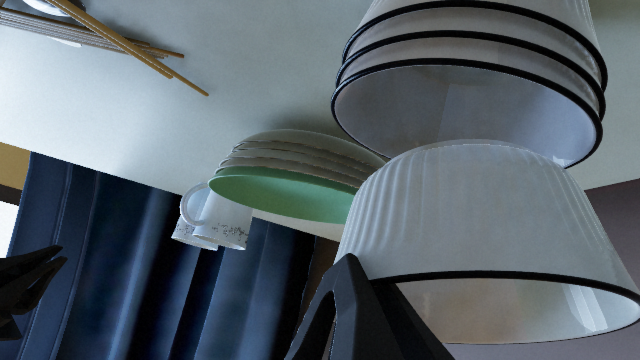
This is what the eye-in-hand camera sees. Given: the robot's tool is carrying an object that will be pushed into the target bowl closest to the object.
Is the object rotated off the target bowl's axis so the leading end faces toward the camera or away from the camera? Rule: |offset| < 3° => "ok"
Away

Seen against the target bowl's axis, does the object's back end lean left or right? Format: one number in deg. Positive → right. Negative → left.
12

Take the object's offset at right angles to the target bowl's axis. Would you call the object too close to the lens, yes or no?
No

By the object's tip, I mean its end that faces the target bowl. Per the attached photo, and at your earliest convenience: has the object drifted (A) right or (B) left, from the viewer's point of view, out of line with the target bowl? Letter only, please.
A

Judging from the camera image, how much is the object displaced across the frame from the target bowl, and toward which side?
5.5 mm toward the right

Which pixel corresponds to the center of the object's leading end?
(458, 183)

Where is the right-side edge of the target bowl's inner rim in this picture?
(587, 151)

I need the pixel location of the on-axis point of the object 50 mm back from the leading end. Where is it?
(467, 299)

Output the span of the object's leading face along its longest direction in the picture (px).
176 px

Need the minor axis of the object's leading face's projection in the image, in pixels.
77 px

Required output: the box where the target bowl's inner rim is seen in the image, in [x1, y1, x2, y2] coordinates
[336, 66, 592, 177]

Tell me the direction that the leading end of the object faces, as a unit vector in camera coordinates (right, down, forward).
[0.06, -0.89, 0.46]

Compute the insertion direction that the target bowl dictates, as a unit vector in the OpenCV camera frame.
[0.24, -0.93, 0.27]

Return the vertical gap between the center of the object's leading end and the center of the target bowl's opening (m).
0.0220 m

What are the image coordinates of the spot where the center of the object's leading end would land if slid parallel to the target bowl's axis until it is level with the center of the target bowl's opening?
(466, 136)
